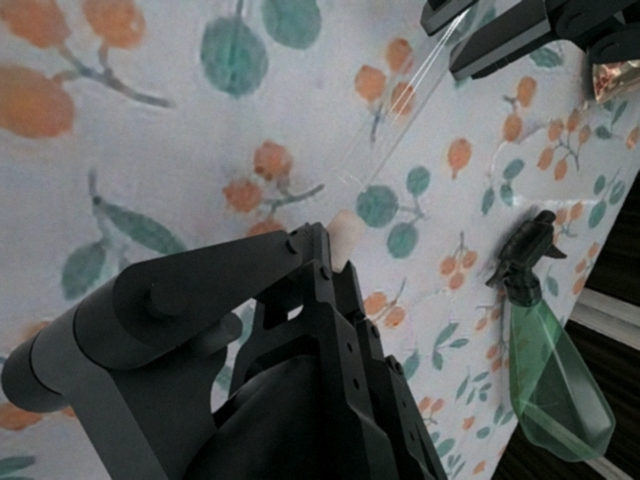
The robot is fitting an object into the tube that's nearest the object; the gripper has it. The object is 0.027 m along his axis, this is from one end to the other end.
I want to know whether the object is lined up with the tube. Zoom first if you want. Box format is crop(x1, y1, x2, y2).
crop(310, 160, 440, 290)
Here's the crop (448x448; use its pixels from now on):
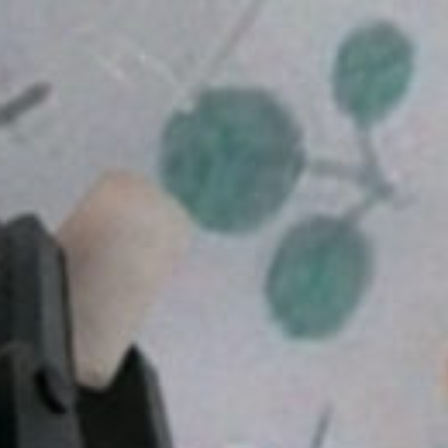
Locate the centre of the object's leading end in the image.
[147, 202]
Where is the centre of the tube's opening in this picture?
[133, 72]
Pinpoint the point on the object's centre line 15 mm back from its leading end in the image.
[93, 283]
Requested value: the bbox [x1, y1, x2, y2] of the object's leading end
[101, 166, 195, 236]
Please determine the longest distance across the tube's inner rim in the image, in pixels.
125 px
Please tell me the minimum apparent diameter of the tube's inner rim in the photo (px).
27 px
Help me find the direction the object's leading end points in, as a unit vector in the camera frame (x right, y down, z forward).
[0.55, -0.79, 0.27]
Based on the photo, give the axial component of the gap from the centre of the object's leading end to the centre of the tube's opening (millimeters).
12.7 mm
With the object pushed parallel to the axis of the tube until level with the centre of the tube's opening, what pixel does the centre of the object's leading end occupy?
[195, 131]
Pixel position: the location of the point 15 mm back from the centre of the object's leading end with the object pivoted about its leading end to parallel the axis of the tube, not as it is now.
[90, 286]
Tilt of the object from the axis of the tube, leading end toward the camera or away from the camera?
Away
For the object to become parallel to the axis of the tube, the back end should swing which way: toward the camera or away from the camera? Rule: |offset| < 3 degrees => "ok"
Away
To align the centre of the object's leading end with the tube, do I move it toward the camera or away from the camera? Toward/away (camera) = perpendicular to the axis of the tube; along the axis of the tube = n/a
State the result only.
Toward
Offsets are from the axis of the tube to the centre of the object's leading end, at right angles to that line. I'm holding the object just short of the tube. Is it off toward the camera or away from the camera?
It's off away from the camera.
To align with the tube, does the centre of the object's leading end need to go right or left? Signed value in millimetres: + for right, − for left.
-12.2
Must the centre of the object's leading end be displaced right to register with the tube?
No
